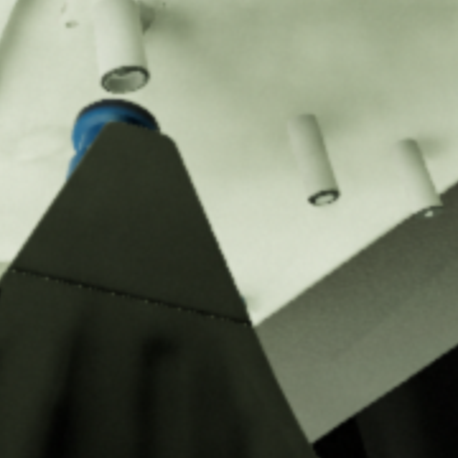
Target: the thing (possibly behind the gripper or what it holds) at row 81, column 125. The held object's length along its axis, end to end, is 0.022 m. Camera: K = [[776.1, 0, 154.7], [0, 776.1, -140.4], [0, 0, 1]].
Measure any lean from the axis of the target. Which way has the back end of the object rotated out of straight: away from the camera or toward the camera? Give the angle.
Toward the camera, 19°
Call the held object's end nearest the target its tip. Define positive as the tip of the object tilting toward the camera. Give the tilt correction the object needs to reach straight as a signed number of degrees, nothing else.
19
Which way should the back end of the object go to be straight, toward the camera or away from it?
Away from the camera, by 19°.
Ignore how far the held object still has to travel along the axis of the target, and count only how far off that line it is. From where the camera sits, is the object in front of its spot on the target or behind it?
behind
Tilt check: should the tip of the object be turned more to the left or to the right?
left
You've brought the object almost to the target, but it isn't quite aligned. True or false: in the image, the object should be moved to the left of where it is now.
False
